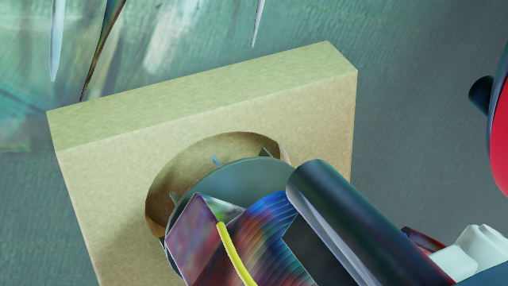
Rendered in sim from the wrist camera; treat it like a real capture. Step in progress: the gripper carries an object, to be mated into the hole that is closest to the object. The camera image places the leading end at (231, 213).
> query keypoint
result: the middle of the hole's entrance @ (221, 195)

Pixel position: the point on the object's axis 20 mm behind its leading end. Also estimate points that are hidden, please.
(251, 241)

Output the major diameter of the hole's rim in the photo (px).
157

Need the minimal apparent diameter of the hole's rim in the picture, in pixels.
108

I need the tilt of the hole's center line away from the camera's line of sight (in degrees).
46

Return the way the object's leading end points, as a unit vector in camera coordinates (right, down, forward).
[-0.43, -0.48, 0.76]

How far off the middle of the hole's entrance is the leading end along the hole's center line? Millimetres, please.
6.5 mm

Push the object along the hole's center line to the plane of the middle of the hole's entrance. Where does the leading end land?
(226, 203)

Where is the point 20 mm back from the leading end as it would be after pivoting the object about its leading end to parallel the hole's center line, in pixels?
(248, 245)

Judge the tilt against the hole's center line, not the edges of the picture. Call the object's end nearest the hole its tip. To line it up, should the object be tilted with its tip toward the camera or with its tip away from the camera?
Tilt it 4° with its tip toward the camera.

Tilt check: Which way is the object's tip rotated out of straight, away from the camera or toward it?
The tip is rotated 4° away from the camera.

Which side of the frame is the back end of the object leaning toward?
Right

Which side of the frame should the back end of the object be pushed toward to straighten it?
Left

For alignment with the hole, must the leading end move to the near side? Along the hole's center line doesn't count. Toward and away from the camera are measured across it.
Yes
